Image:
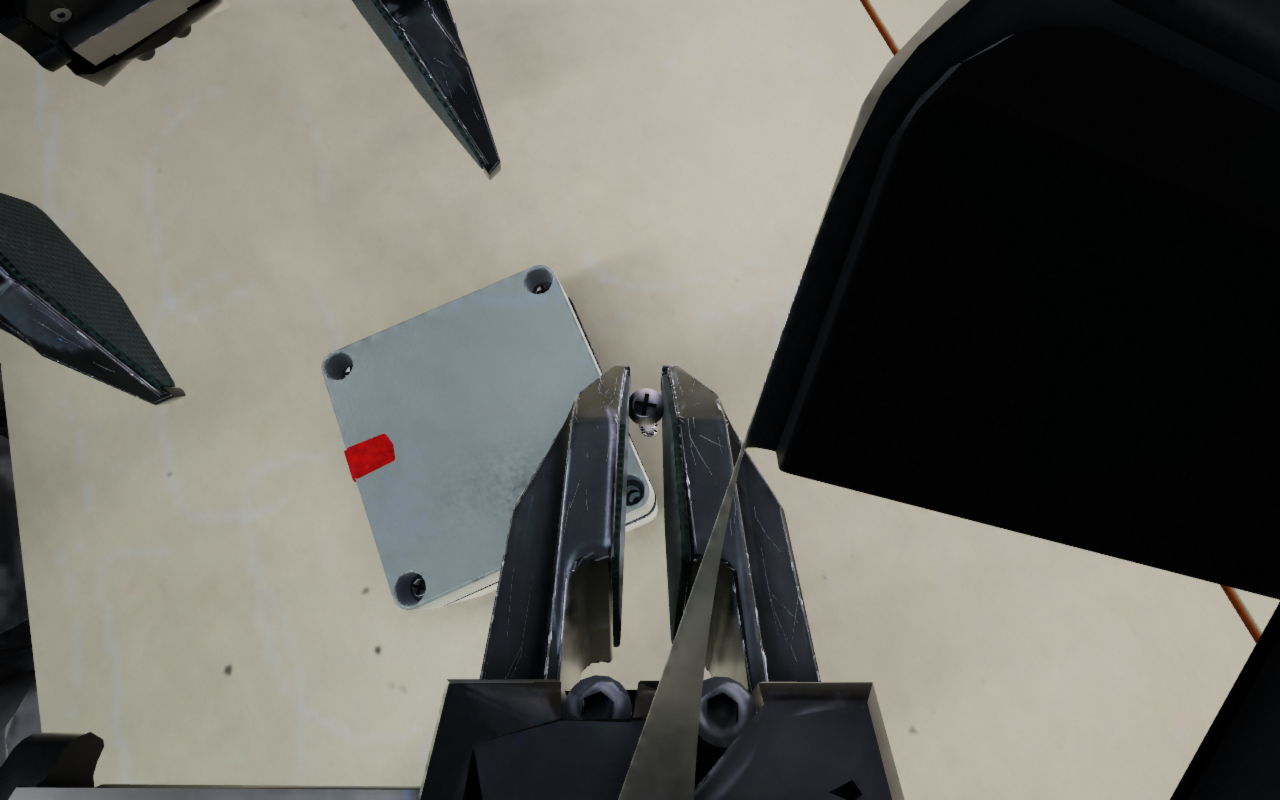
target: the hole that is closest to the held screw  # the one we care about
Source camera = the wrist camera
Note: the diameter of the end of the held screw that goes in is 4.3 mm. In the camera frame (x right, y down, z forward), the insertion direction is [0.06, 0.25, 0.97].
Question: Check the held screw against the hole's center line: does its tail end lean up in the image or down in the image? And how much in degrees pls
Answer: 1° down
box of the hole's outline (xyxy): [614, 474, 644, 505]
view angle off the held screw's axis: 11°
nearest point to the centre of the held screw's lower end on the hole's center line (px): (619, 476)
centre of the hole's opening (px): (629, 490)
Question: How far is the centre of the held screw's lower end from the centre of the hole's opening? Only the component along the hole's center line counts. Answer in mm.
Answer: Can't tell exactly from nearly end-on: roughly 25 to 43 mm. A look from the side would help.
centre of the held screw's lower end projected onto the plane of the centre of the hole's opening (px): (654, 450)
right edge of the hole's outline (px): (644, 490)
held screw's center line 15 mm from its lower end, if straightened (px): (646, 413)
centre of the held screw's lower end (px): (649, 428)
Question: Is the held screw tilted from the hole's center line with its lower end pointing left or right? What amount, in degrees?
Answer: 1° left
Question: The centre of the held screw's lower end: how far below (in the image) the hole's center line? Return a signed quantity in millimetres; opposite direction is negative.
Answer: -11
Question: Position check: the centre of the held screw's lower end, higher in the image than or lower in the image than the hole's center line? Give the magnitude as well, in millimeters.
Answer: 11 mm higher
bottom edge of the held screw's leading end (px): (649, 438)
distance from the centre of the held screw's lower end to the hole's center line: 13 mm
